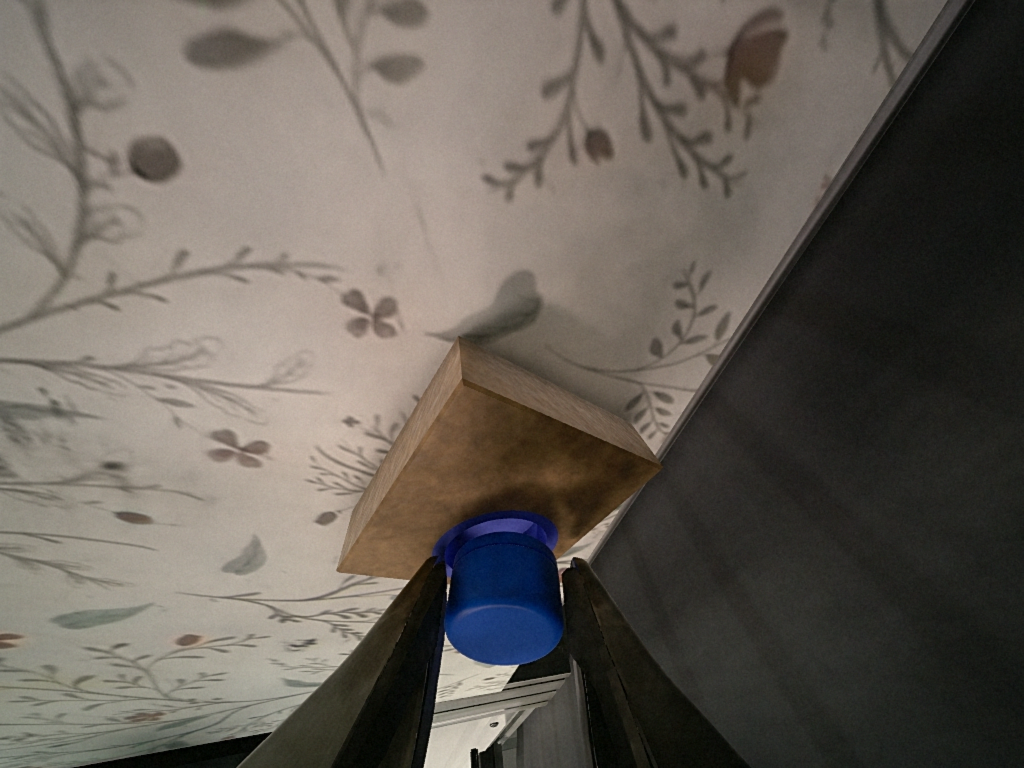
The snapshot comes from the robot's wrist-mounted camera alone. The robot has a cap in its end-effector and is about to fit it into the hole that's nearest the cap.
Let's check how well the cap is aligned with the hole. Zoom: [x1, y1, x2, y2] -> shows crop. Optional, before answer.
[420, 470, 640, 690]
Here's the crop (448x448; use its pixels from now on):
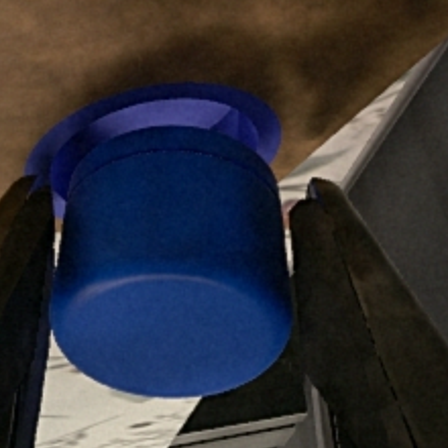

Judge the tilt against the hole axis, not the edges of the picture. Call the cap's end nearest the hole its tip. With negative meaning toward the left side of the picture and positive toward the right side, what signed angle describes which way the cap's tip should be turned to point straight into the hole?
-10°

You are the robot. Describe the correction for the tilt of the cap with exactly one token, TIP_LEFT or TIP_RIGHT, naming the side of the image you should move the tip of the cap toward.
TIP_LEFT

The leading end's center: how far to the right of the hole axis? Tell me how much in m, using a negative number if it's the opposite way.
0.002

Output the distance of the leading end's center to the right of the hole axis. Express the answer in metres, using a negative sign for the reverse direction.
0.002

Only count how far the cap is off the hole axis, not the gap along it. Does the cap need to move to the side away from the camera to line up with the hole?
Yes

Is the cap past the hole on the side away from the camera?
No

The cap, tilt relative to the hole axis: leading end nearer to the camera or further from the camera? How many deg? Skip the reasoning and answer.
further, 11°

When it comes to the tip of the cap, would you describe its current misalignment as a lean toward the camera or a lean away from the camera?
Away
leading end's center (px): (174, 198)
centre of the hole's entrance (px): (156, 162)
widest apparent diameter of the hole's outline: 212 px
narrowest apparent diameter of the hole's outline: 109 px
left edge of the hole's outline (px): (51, 184)
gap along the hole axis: 0.006 m
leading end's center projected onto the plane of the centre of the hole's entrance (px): (167, 154)
